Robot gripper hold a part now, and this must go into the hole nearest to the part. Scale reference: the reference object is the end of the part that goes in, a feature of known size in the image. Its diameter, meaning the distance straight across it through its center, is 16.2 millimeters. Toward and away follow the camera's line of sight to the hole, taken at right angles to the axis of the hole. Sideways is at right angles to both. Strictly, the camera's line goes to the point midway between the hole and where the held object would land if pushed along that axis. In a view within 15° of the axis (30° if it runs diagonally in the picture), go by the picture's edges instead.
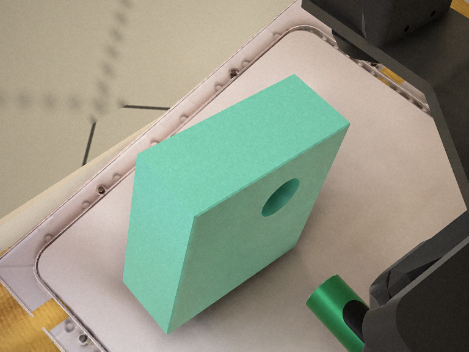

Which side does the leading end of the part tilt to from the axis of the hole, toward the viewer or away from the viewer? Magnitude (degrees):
1° away
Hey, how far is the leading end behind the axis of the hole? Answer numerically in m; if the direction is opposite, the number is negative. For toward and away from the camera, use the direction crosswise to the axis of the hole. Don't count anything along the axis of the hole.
0.0013
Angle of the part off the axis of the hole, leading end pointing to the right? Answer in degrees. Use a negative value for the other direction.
1
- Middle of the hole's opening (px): (280, 197)
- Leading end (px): (320, 288)
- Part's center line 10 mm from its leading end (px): (340, 309)
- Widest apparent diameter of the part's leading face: 45 px
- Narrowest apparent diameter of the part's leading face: 10 px
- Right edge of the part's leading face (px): (337, 273)
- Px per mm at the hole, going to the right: 2.7
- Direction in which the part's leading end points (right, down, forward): [-0.63, -0.66, 0.40]
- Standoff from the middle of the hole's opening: 0.0344 m
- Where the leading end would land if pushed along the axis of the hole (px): (256, 223)
